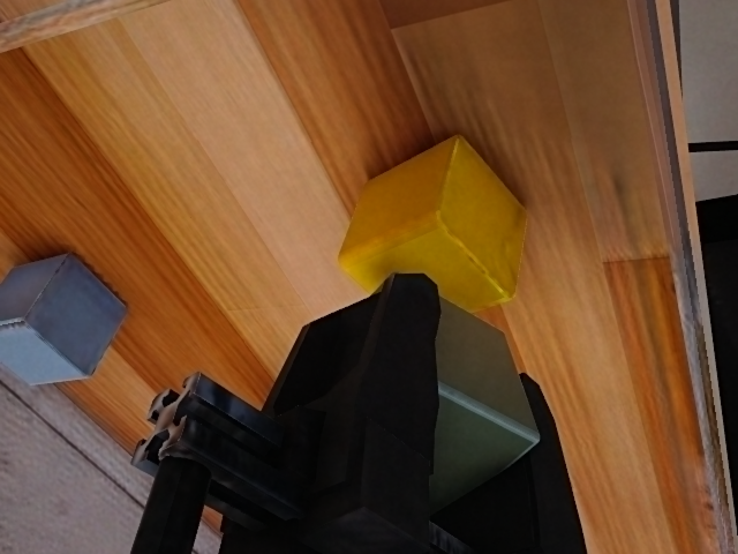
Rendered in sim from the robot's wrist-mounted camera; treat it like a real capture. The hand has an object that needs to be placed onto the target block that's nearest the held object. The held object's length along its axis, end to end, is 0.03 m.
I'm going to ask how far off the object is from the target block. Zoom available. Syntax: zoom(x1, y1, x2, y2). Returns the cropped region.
zoom(260, 130, 640, 510)
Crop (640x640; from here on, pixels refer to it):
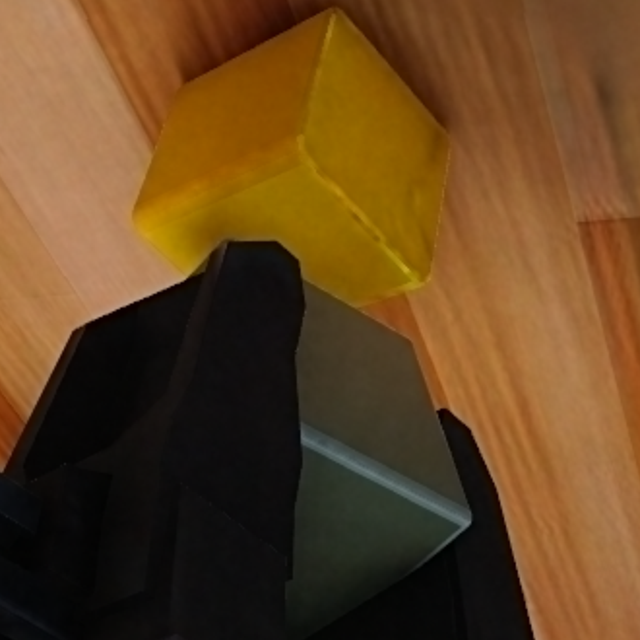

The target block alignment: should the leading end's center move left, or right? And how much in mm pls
0.1 mm right

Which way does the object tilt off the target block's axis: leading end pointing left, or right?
left

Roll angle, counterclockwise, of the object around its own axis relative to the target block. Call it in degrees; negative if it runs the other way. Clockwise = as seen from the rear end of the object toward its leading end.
13

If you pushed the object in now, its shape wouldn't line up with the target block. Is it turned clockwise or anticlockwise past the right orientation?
It's turned anticlockwise past it.

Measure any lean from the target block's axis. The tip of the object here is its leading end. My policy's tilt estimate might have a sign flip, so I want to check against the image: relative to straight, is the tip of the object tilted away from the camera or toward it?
The tip is tilted away from the camera.

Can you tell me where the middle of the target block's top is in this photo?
(275, 258)

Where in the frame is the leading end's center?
(247, 364)

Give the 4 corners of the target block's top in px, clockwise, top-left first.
(126, 227), (298, 149), (430, 289), (256, 348)

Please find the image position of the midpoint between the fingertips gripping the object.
(288, 377)

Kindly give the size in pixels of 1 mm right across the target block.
7.6

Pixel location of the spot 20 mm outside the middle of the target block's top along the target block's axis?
(244, 379)

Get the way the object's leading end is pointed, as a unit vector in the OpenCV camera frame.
[-0.07, -0.57, 0.82]

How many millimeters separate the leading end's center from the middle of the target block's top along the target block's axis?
18.0 mm

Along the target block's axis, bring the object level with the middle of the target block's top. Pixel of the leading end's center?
(275, 255)
